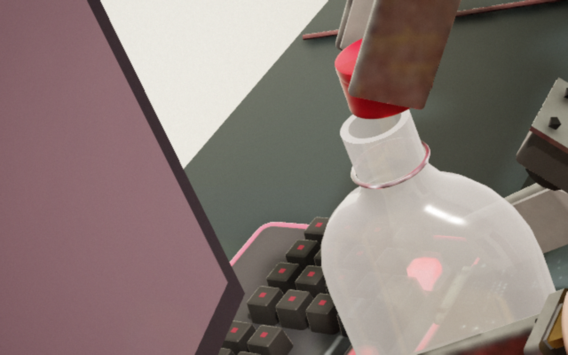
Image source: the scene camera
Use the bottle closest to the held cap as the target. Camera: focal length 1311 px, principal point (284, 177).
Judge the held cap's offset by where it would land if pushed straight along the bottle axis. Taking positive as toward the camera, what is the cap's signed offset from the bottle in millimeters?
-10.3 mm

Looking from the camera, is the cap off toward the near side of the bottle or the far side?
Far side

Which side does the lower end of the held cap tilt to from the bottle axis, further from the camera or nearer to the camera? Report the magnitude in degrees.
Nearer, 1 degree

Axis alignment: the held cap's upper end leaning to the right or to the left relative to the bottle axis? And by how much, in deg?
Right, 1 degree

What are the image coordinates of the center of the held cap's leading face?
(390, 94)

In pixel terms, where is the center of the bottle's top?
(374, 122)

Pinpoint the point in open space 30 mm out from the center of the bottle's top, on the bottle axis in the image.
(346, 48)

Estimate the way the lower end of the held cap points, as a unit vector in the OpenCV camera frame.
[0.34, 0.81, 0.48]

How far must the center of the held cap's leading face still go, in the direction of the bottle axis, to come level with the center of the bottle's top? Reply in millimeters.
2.2 mm

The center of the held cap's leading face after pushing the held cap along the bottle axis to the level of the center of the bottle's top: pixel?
(392, 99)

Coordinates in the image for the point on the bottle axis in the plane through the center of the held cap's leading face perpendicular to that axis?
(372, 116)

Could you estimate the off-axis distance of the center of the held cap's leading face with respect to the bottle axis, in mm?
13.4 mm
